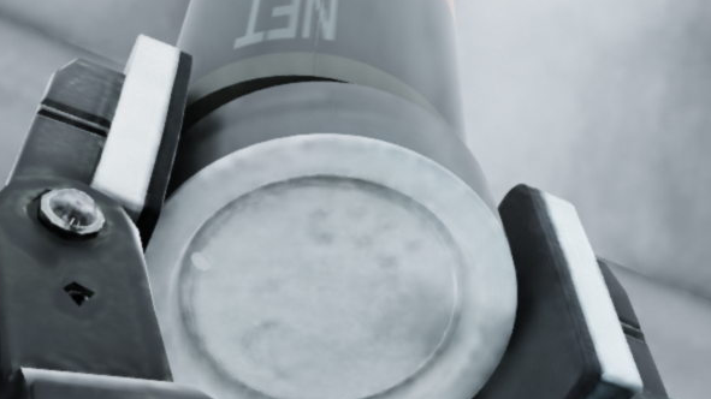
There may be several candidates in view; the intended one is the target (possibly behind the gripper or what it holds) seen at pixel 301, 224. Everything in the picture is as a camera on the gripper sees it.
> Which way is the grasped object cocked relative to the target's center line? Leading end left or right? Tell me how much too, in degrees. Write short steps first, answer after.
Leading end at x=318, y=243
10 mm back along its center line: x=321, y=295
If it were straight, that would be at x=312, y=300
The difference has a component of 7.5 px right
At about 9.44 px/mm, that's 7.5 / 9.44 = 0.8 mm
Its rear end leans asin(0.8 / 10) = 5° that way, so its leading end points left
Answer: left, 5 degrees
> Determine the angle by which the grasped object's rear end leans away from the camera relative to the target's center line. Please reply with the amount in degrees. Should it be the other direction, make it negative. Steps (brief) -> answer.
If it were straight, the grasped object would be seen about 37° from end-on
It's seen about 33° from end-on
Its rear end leans 37 - 33 = 4° towards the camera, so its leading end points away from the camera
Answer: -4
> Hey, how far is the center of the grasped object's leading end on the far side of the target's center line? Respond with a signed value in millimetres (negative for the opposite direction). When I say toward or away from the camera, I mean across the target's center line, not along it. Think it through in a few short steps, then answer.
Leading end at x=318, y=243, target at x=301, y=224
Gap along the axis ≈ 5.8 mm
Pushed straight on, it lands at x=321, y=213
Its miss has a component of 13.3 px towards the camera
Scale that way ≈ 6.86 px/mm
Offset = 13.3 / 6.86 = 1.9 mm
Answer: -1.9
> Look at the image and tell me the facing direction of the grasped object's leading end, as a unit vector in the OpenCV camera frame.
[-0.01, -0.48, 0.88]
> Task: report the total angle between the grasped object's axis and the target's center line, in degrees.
7 degrees
